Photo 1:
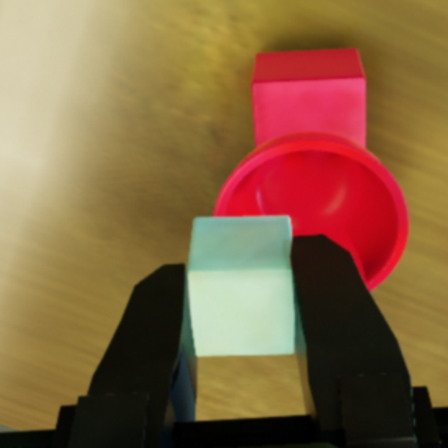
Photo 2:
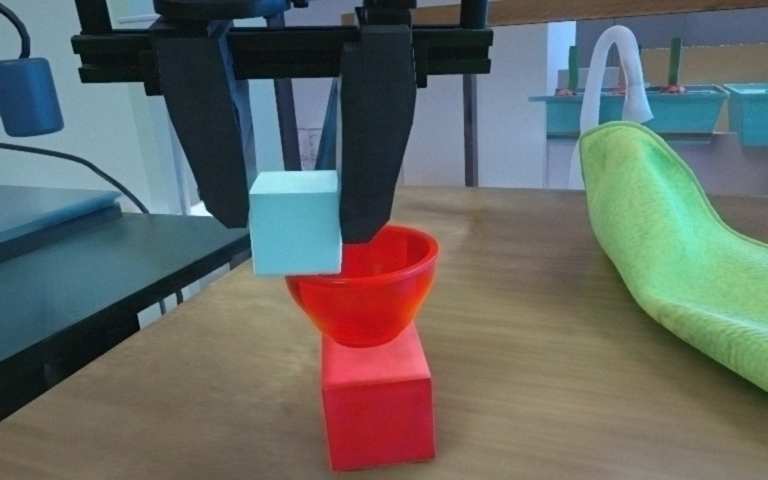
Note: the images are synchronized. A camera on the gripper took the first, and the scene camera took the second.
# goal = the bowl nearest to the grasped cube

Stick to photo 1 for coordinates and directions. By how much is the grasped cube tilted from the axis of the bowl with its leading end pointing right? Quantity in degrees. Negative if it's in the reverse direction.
-3
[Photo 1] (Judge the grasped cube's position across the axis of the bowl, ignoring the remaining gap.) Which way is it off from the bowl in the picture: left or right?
Left
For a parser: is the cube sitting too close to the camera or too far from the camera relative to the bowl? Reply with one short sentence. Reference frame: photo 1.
It is too far from the camera.
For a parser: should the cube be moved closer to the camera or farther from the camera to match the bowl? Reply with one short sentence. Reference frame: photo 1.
It should be moved closer to the camera.
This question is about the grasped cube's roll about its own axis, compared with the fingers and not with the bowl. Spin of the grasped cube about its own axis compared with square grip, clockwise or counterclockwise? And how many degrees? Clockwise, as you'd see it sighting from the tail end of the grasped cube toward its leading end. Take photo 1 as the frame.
3° clockwise
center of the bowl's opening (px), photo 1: (310, 230)
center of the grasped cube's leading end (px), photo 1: (242, 256)
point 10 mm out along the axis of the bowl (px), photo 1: (311, 252)
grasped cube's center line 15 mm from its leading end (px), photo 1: (242, 292)
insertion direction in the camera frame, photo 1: [0.05, -0.45, 0.89]
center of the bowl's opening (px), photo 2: (358, 249)
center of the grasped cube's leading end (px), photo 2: (301, 259)
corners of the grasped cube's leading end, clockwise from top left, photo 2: (266, 246), (342, 244), (340, 275), (253, 277)
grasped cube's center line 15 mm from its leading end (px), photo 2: (297, 209)
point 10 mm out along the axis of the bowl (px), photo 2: (355, 217)
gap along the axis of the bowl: 0.9 mm
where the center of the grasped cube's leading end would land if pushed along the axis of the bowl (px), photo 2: (301, 262)
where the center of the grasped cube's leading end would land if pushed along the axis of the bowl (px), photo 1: (243, 253)
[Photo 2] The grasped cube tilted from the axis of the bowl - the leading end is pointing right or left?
left
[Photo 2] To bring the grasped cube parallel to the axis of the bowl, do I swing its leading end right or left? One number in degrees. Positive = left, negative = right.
-3
